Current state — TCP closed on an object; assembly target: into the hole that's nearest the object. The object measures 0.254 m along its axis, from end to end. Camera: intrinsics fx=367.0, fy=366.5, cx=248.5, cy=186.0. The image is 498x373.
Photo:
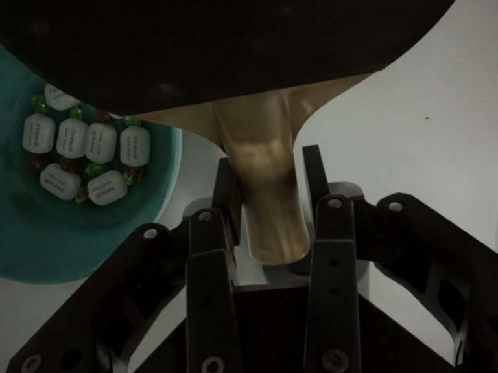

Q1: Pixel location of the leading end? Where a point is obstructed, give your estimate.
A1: [279, 244]
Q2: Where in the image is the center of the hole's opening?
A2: [313, 255]
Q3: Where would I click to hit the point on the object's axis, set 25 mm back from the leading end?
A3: [273, 216]
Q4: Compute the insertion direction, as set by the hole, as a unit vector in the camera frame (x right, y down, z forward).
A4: [0.18, 0.82, 0.54]
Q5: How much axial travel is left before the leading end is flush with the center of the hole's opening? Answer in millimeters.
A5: 13.1 mm
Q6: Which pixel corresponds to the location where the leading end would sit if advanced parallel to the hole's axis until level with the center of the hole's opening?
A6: [282, 261]
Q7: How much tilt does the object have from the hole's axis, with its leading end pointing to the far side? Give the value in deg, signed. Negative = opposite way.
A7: 13
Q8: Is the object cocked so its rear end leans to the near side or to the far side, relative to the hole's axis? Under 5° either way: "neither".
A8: near side
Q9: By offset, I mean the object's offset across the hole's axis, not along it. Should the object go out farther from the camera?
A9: Yes
